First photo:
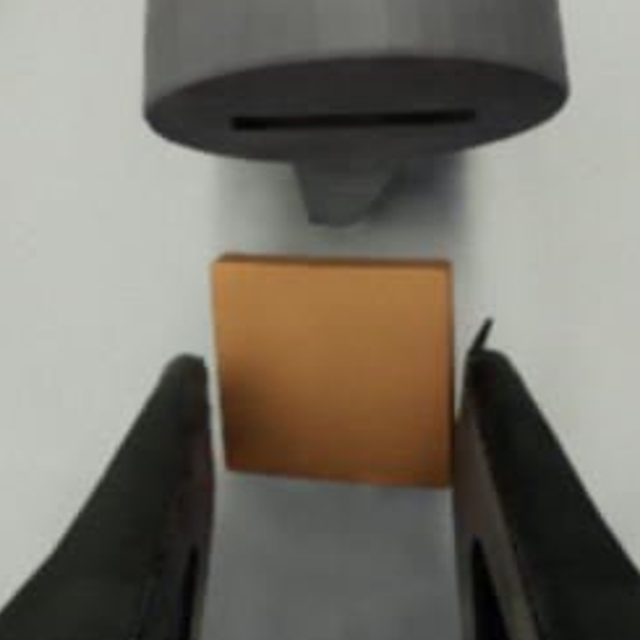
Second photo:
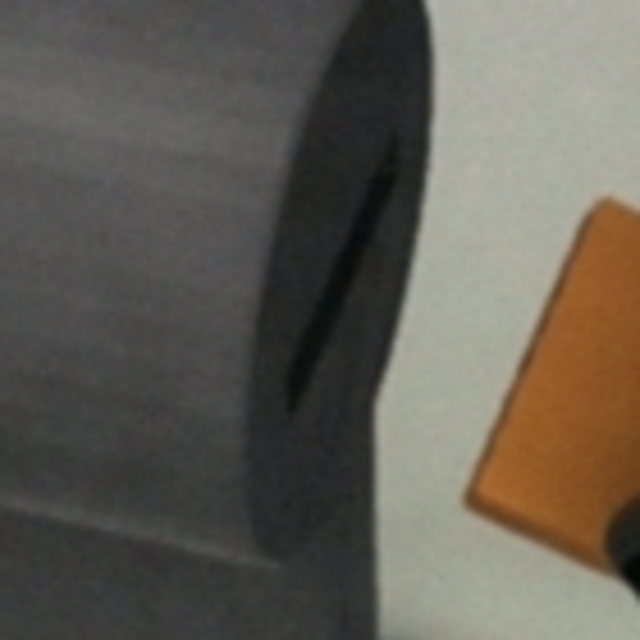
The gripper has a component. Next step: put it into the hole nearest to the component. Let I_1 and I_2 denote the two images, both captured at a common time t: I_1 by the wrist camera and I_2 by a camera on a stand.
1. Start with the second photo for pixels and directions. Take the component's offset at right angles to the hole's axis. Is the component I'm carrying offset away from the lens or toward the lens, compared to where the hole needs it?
It's offset toward the lens.

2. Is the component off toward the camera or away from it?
toward

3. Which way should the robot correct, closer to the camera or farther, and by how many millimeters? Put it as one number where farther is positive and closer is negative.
+2.2 mm

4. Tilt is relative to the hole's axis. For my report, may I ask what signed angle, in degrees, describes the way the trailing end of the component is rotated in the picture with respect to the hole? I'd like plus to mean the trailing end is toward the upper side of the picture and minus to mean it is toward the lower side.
-14°

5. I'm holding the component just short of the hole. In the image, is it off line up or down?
down

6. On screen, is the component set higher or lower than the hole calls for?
lower

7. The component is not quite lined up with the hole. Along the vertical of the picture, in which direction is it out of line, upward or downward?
Downward

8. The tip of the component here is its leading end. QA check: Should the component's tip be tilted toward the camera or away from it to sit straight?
The tip should be tilted 18° away from the camera.
